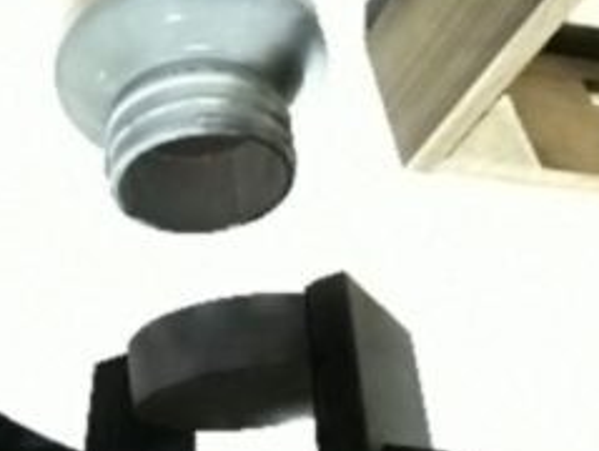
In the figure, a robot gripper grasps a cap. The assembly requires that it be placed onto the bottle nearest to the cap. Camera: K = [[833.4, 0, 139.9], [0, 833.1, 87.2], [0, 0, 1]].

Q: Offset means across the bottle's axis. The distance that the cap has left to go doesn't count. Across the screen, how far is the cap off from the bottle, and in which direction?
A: 4.3 mm to the right
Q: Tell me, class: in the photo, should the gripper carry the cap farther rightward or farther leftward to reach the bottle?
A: It should carry it farther leftward.
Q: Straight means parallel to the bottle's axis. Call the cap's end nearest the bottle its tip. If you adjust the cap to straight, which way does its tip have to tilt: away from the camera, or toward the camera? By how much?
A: Away from the camera, 6 degrees
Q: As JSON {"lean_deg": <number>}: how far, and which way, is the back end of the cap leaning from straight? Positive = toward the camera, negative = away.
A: {"lean_deg": -6}
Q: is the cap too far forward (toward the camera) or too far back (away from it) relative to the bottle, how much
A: too far back, 6.6 mm
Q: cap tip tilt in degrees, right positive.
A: -2
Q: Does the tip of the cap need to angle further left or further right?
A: Further right
